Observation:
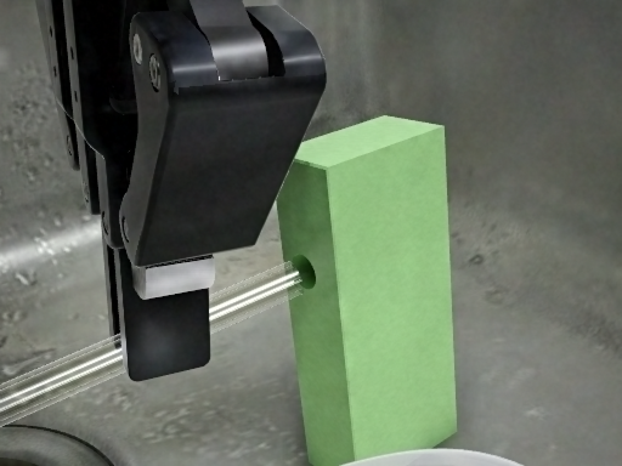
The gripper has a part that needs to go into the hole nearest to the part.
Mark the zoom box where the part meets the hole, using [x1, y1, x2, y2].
[180, 160, 370, 350]
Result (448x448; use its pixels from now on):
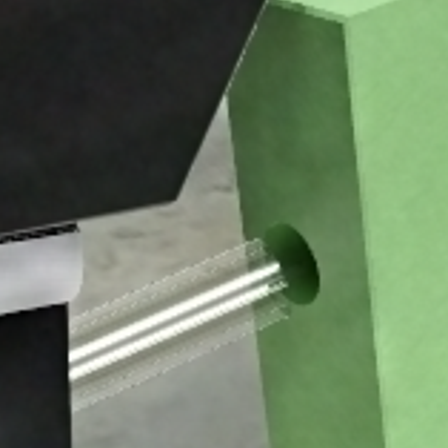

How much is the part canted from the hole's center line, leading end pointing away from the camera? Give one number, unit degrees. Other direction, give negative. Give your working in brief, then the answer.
If it were straight, the part would be seen about 58° from end-on
It's seen about 75° from end-on
Its tail end leans 75 - 58 = 17° away from the camera, so its leading end points towards the camera
So: -17

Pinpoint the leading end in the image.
(274, 276)

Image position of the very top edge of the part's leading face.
(257, 238)

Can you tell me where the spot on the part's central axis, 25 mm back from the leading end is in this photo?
(80, 361)

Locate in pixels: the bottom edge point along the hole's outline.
(308, 304)

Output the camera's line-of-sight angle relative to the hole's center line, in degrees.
57°

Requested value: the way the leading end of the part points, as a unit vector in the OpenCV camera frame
[0.88, -0.37, 0.29]

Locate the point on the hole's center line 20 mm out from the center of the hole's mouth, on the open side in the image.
(154, 324)

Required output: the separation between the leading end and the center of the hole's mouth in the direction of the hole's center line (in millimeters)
2.8 mm

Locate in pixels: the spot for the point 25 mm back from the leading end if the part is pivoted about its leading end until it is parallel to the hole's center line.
(99, 354)

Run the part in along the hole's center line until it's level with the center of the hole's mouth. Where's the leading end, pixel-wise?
(292, 268)
